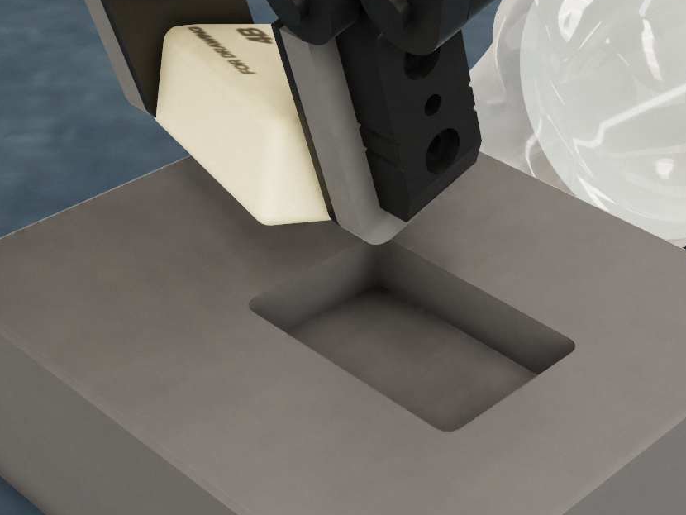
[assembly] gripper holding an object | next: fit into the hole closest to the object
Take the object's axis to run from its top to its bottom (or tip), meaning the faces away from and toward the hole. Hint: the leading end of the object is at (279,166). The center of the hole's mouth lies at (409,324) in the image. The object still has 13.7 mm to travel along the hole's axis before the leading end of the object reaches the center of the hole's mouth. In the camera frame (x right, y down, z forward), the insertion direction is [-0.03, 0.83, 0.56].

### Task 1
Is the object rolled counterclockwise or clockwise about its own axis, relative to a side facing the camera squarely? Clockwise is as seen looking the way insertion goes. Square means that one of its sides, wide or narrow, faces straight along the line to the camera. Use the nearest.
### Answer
Counterclockwise
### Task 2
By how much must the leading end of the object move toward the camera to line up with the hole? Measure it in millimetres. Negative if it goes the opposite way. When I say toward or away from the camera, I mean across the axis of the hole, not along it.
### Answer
22
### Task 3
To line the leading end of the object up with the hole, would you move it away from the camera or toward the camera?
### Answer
Toward
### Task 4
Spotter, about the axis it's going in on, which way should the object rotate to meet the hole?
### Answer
Counterclockwise
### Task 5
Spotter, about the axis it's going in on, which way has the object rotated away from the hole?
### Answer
Clockwise
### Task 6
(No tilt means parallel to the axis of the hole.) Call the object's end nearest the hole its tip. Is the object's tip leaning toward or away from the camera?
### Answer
It's leaning toward the camera.
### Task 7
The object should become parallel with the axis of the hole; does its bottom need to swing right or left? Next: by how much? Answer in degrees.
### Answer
10 deg right
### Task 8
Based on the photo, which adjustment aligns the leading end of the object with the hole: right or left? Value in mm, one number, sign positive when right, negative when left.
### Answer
18
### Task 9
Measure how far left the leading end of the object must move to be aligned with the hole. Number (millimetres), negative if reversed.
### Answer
-18
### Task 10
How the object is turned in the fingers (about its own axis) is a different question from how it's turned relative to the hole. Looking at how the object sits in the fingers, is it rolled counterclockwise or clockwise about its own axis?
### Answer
Clockwise
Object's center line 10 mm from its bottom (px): (288,104)
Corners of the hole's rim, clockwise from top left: (241,304), (377,232), (582,345), (448,436)
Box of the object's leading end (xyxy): [147, 113, 420, 231]
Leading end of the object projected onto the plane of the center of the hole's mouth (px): (283,243)
